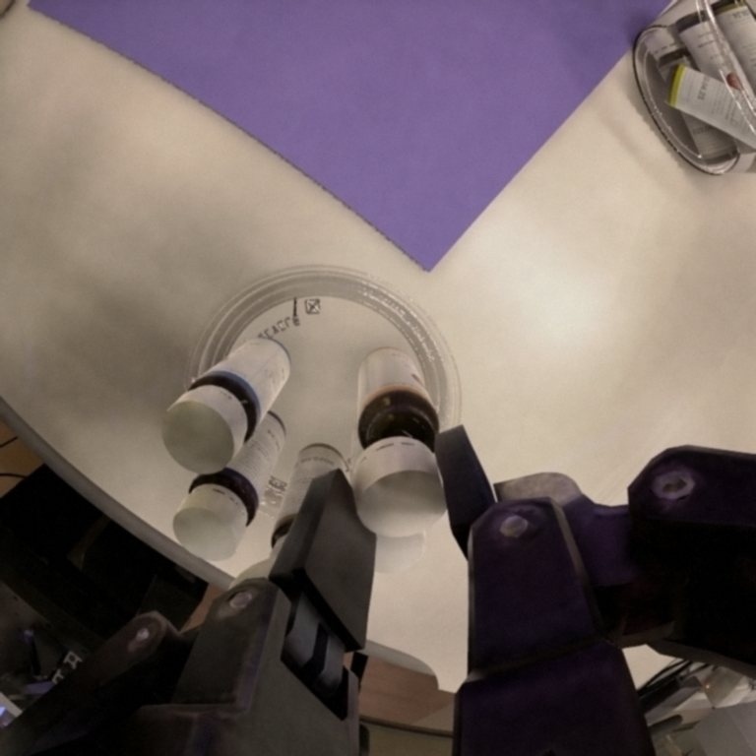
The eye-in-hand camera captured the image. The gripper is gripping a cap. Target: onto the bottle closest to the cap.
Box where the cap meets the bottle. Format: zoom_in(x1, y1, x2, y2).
zoom_in(310, 370, 480, 540)
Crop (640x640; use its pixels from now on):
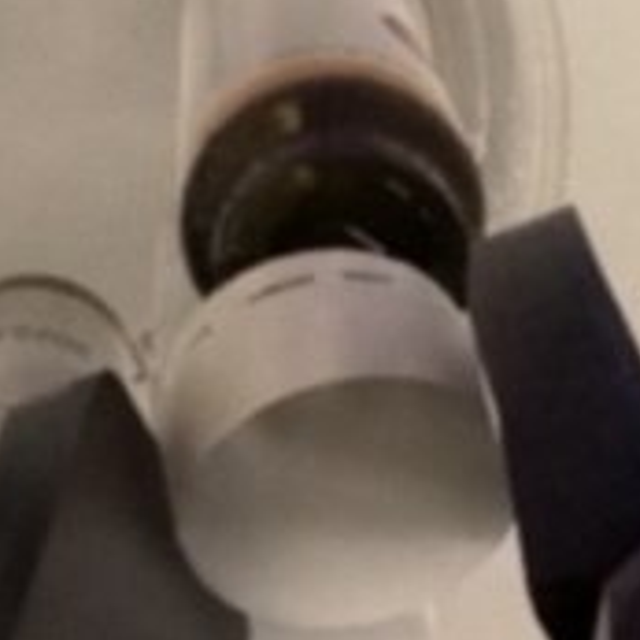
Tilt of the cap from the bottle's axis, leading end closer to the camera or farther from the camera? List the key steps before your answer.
Leading end at (318, 376)
10 mm back along its center line: (344, 475)
If it were straight, that would be at (330, 458)
The difference has a component of 20.3 px farther from the camera
At about 13.36 px/mm, that's 20.3 / 13.36 = 1.5 mm
Its back end leans asin(1.5 / 10) = 9° that way, so its leading end points closer to the camera
Final answer: Closer
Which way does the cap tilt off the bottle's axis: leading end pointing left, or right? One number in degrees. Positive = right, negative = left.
-4
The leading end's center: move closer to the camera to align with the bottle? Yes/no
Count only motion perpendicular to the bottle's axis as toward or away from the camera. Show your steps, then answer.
Leading end at (318, 376), bottle at (345, 281)
Gap along the axis ≈ 7.5 mm
Pushed straight on, it lands at (310, 323)
Its miss has a component of 35.0 px farther from the camera
Scale that way ≈ 12.4 px/mm
Offset = 35.0 / 12.4 = 2.8 mm
Final answer: Yes
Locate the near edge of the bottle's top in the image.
(325, 163)
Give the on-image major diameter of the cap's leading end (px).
310
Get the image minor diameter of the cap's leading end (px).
236
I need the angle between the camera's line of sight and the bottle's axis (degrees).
27
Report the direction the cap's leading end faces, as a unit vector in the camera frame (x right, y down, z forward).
[-0.13, -0.42, 0.90]
